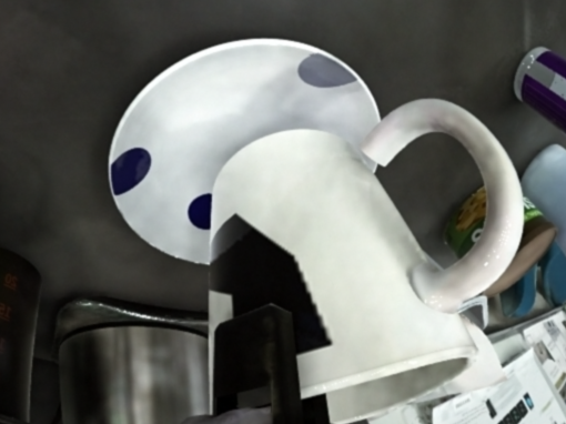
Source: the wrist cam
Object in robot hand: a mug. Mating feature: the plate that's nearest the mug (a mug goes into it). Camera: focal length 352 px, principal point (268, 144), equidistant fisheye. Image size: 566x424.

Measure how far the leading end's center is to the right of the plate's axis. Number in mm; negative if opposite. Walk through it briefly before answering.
Leading end at (291, 191), plate at (254, 179)
Gap along the axis ≈ 6.7 mm
Pushed straight in, it lands at (287, 183)
Its miss has a component of 29.0 px right
Scale that way ≈ 2.01 px/mm
Offset = 29.0 / 2.01 = 14.4 mm
Final answer: 14.4
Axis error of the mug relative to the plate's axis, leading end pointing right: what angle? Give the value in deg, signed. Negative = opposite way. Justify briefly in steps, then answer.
Leading end at (291, 191)
50 mm back along its center line: (314, 277)
If it were straight, that would be at (327, 273)
The difference has a component of 13.5 px left
At about 2.51 px/mm, that's 13.5 / 2.51 = 5.4 mm
Its back end leans asin(5.4 / 50) = 6° that way, so its leading end points right
Final answer: 6
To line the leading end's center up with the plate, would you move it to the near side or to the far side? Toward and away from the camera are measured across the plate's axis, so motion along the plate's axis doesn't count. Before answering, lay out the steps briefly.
Leading end at (291, 191), plate at (254, 179)
Gap along the axis ≈ 6.7 mm
Pushed straight in, it lands at (287, 183)
Its miss has a component of 15.3 px to the far side
Scale that way ≈ 1.46 px/mm
Offset = 15.3 / 1.46 = 10.5 mm
Final answer: near side
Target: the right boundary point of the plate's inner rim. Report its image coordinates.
(378, 129)
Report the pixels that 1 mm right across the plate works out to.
2.1
